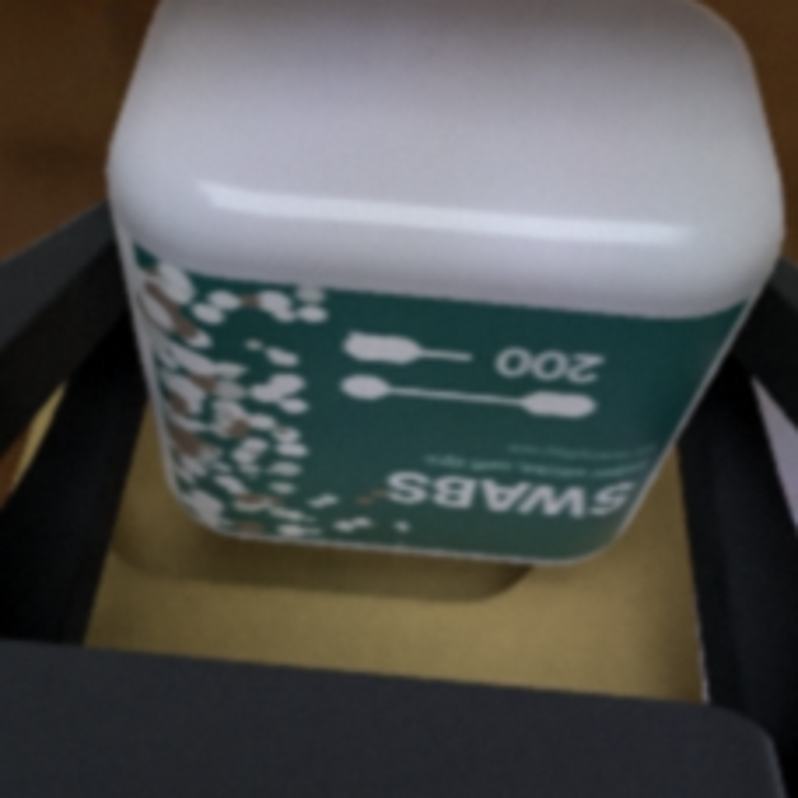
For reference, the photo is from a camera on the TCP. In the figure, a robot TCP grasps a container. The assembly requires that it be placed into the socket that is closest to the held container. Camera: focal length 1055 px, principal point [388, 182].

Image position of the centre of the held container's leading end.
[403, 407]
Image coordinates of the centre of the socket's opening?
[327, 447]
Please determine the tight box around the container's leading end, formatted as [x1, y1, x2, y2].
[165, 279, 634, 562]
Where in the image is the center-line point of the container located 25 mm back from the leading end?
[419, 304]
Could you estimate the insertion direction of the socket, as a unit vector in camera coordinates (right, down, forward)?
[-0.01, 0.65, 0.76]
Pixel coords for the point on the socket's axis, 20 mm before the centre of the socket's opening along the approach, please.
[321, 377]
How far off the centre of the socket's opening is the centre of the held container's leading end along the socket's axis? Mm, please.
11.0 mm
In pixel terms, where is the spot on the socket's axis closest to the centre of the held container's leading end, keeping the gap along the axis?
[324, 410]
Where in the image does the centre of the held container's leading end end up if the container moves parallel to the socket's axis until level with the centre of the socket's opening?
[402, 444]
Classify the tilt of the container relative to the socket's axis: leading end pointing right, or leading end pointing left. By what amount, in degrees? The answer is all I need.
3.4 deg left
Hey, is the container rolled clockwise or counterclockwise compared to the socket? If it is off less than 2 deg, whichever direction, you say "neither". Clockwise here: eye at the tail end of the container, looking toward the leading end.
neither
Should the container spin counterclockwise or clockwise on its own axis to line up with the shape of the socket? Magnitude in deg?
1.0 deg clockwise
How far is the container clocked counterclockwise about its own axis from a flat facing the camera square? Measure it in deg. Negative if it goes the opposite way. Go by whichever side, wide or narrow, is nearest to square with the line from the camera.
4.8
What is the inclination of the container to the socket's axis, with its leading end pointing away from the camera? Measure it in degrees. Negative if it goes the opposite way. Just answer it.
-0.8
